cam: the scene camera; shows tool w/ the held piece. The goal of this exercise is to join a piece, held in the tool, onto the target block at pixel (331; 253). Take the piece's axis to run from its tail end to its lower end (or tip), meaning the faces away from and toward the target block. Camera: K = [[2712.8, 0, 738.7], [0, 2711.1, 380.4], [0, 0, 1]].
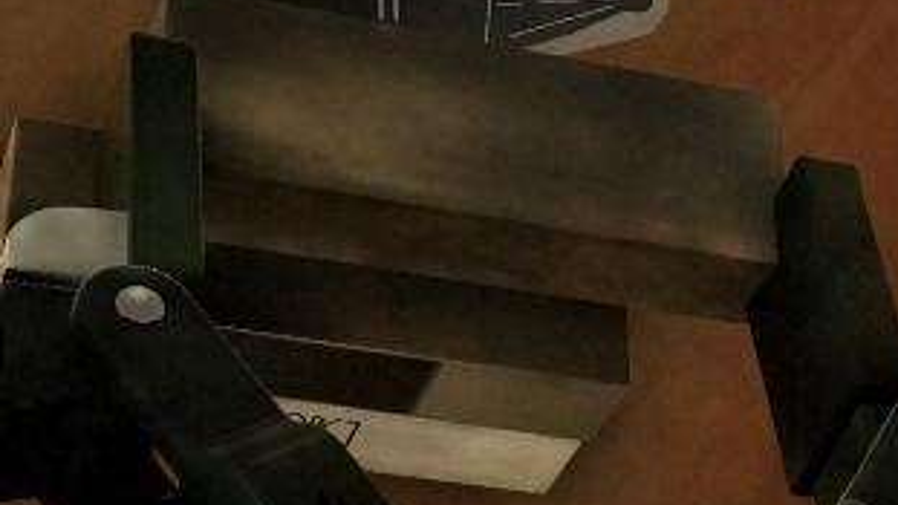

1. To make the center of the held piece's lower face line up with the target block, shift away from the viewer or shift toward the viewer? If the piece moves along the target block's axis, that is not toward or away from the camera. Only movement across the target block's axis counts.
toward
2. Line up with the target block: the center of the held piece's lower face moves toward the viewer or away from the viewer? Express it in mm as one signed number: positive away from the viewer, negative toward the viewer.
-10.9
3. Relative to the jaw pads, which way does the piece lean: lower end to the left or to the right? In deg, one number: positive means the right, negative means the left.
0
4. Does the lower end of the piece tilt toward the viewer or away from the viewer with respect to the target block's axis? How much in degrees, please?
away, 1°
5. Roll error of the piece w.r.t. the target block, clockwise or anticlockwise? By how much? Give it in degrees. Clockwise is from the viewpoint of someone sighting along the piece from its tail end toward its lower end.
0°
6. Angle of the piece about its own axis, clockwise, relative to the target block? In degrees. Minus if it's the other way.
0
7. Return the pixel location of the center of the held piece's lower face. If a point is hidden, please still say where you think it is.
(451, 193)
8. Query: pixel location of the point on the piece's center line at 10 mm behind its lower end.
(476, 148)
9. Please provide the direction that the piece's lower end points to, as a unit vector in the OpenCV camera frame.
[-0.38, 0.46, 0.80]
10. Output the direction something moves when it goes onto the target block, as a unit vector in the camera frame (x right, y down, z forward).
[-0.38, 0.48, 0.79]
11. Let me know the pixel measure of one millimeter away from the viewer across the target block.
6.9
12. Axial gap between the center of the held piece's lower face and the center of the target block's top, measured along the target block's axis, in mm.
7.0 mm
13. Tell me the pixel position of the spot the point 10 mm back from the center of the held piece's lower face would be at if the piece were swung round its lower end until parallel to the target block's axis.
(476, 147)
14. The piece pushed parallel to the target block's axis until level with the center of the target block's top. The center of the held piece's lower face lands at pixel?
(433, 224)
